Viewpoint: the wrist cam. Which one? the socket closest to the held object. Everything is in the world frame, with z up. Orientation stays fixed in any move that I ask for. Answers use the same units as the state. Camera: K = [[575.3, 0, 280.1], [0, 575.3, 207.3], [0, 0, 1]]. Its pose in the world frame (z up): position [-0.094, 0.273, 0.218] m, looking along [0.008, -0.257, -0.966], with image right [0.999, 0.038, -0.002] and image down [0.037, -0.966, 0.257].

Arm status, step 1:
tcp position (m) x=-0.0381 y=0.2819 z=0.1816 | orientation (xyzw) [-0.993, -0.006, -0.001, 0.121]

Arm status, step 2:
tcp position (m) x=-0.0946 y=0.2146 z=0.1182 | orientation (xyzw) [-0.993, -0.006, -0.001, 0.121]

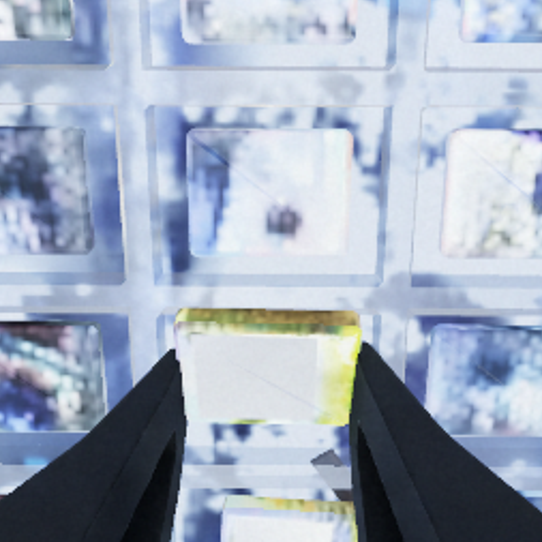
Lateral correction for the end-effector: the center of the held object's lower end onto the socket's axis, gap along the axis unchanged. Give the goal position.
x=-0.0944 y=0.1999 z=0.1182

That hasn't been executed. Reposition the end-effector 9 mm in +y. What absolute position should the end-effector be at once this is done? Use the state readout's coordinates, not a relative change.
x=-0.0946 y=0.2236 z=0.1182
